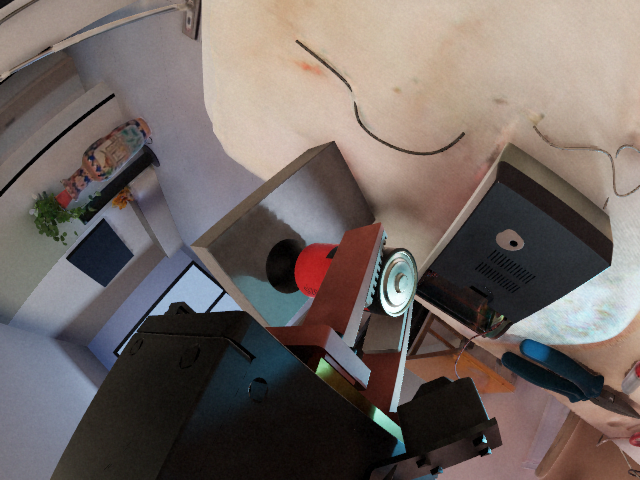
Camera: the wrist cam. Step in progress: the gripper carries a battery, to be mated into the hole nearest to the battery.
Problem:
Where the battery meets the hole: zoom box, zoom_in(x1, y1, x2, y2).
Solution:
zoom_in(220, 180, 420, 380)
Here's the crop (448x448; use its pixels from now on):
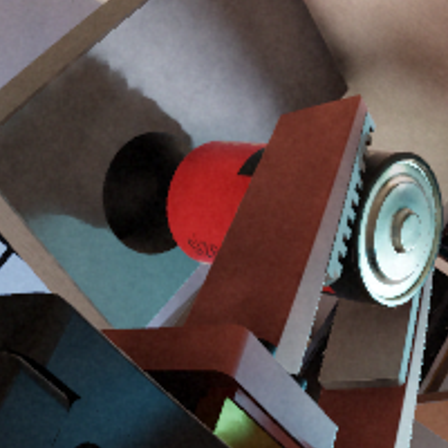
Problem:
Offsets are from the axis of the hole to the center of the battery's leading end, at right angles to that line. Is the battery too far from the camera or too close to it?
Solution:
Too far from the camera, by 9 mm.
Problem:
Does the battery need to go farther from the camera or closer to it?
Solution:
Closer to the camera, by 9 mm.
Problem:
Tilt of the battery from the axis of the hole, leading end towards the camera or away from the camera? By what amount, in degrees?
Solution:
towards, 1 degree
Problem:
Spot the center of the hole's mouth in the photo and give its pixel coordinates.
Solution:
(156, 193)
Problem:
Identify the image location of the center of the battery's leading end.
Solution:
(215, 202)
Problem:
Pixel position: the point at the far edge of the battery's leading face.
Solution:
(259, 208)
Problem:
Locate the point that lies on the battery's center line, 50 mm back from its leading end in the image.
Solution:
(373, 226)
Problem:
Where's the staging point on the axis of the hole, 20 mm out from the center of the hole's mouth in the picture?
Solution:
(203, 200)
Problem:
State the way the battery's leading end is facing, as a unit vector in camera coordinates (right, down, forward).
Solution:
[-0.66, -0.03, 0.75]
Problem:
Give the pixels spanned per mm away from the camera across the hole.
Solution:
3.1
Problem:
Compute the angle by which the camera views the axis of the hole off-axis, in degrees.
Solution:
35 degrees
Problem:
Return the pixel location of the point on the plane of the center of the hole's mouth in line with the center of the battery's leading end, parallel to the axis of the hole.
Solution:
(184, 197)
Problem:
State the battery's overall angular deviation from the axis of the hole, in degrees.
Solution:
1 degree
